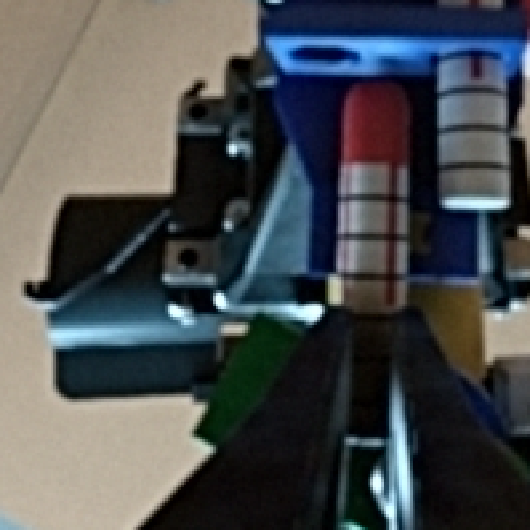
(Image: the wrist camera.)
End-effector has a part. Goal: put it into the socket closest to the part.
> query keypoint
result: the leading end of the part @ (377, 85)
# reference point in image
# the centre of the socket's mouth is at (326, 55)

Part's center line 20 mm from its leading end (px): (373, 227)
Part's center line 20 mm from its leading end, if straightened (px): (374, 227)

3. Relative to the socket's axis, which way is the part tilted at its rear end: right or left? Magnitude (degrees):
0°

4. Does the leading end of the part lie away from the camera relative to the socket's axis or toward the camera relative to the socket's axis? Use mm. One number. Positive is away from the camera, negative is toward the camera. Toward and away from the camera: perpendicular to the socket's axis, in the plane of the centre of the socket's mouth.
2.0

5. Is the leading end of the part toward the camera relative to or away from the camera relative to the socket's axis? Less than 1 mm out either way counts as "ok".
Away
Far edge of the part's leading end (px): (376, 91)

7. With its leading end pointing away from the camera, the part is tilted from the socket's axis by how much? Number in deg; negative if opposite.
0
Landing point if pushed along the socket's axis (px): (378, 61)

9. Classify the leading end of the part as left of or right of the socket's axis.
Right
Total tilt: 1°
